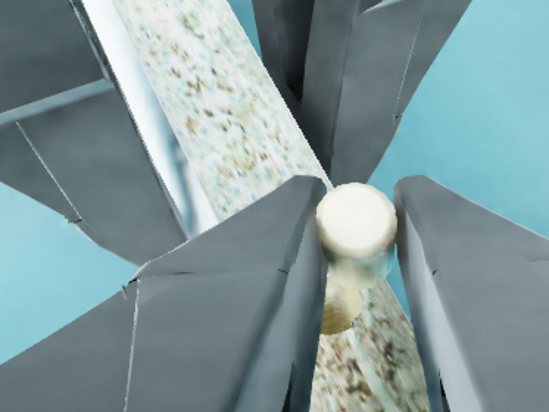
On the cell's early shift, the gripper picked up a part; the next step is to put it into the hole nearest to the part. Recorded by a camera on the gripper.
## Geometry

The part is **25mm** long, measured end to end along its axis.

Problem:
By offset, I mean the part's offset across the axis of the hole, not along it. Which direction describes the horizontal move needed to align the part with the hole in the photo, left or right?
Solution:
Left
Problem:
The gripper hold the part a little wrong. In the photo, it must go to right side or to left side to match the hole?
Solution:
Left side
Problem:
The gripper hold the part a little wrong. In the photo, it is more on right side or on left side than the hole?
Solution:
Right side
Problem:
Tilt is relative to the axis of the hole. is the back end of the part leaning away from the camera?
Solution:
no
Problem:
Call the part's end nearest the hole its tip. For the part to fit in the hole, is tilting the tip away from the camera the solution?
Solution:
No
